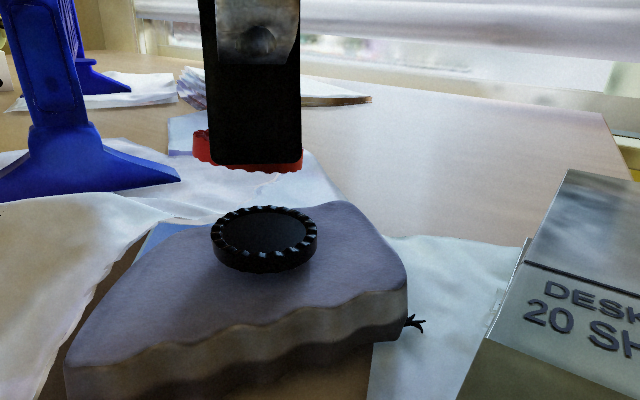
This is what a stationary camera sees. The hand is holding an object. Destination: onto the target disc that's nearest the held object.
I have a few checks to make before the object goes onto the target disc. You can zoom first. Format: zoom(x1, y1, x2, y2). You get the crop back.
zoom(160, 110, 390, 340)
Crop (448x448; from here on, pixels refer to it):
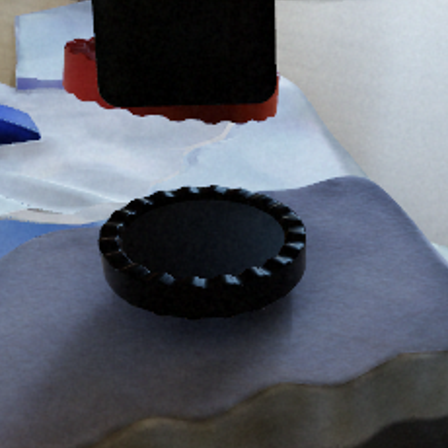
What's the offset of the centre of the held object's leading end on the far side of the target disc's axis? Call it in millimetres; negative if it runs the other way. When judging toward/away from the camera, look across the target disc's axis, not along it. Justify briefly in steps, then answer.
Bottom at (172, 98), target disc at (203, 228)
Gap along the axis ≈ 19.0 mm
Pushed straight on, it lands at (176, 212)
Its miss has a component of 17.0 px further from the camera
Scale that way ≈ 3.1 px/mm
Offset = 17.0 / 3.1 = 5.5 mm
So: 5.5
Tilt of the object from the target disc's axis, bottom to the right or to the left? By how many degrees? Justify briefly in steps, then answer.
Bottom at (172, 98)
10 mm back along its center line: (180, 30)
If it were straight, that would be at (170, 32)
The difference has a component of 10.2 px to the right
At about 7.1 px/mm, that's 10.2 / 7.1 = 1.4 mm
Its top leans asin(1.4 / 10) = 8° that way, so its bottom points to the left
So: left, 8°
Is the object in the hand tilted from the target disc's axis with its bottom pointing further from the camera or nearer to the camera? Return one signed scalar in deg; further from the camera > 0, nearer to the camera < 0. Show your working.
If it were straight, the object would be seen about 70° from end-on
It's seen about 79° from end-on
Its top leans 79 - 70 = 9° further from the camera, so its bottom points nearer to the camera
So: -9
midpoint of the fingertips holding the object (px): (182, 79)
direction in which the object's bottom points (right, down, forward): [-0.16, 0.95, 0.26]
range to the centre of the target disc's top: 11.8 cm
